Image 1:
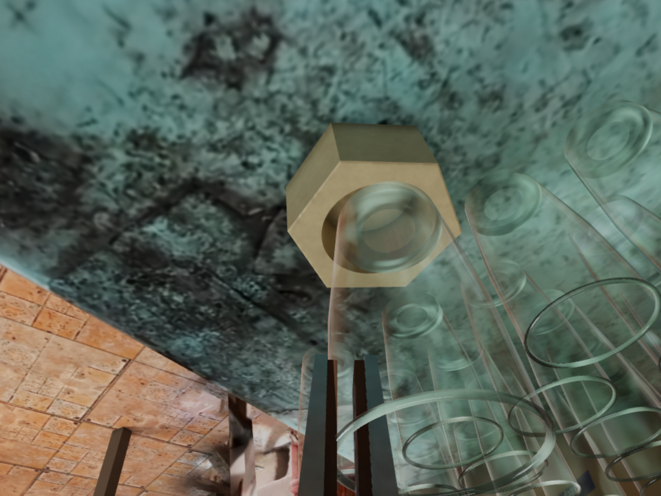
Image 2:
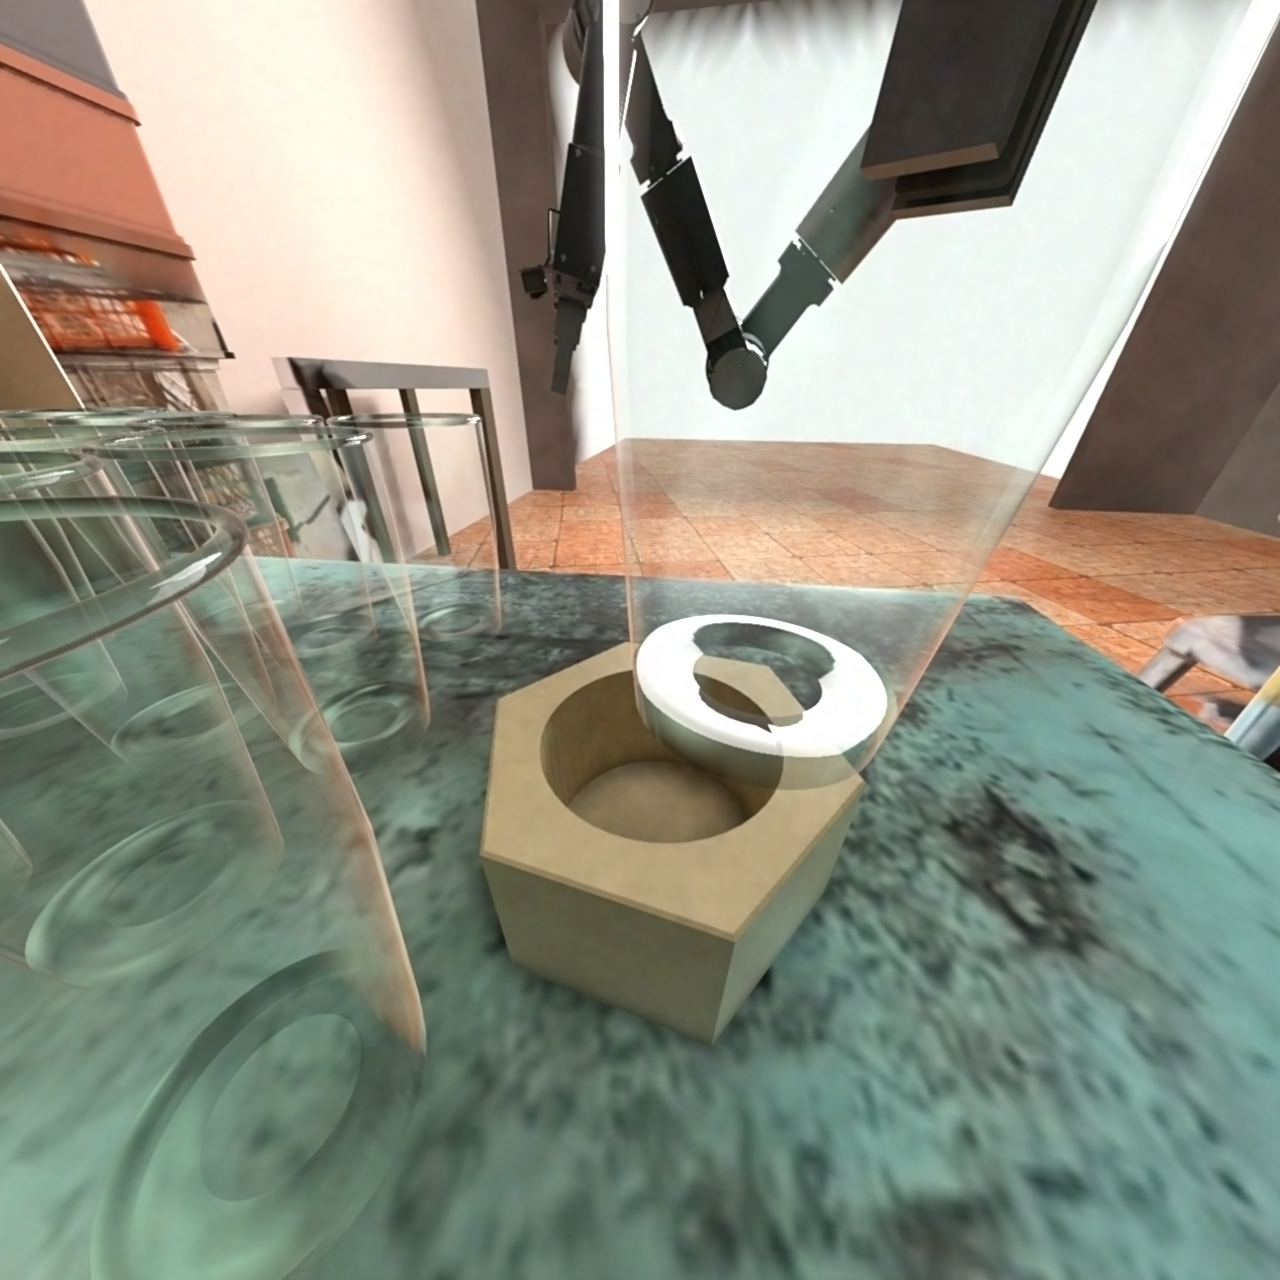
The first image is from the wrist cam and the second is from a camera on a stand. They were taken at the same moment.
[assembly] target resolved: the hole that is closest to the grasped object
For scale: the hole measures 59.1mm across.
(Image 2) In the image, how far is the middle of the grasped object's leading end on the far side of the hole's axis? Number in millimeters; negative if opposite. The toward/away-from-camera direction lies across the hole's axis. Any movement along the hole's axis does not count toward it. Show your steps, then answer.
Image 2: leading end at [750, 701], hole at [660, 735]
Image 1: leading end at [386, 223], hole at [377, 232]
Let g be the gap along the axis, d the offset away from image 2's camera, and s the offset to the right in image 2
s ≈ 18.7 mm
In image 2 it looks 7.3 mm out along the axis: 0.73 g + 0.68 d - 0.08 s = 7.3
In image 1 it looks 5.2 mm across the axis (right is positive): -0.96 d - 0.27 s = 5.2
Solving: g = 22.0 mm, d = -10.7 mm
Answer: -10.7
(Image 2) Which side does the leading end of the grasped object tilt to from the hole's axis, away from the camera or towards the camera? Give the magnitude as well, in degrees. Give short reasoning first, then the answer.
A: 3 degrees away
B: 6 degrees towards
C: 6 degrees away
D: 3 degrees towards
If it were straight, the grasped object would be seen about 53° from end-on
It's seen about 56° from end-on
Its back end leans 56 - 53 = 3° away from the camera, so its leading end points towards the camera
Answer: D
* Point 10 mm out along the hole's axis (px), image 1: [380, 244]
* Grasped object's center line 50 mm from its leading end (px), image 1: [405, 303]
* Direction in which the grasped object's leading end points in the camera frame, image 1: [-0.04, -0.63, 0.77]
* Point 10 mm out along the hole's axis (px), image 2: [661, 703]
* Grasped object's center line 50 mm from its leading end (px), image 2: [808, 413]
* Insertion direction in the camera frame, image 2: [0.00, 0.86, 0.51]
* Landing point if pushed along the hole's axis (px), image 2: [737, 779]
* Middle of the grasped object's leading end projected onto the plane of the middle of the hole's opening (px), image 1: [378, 197]
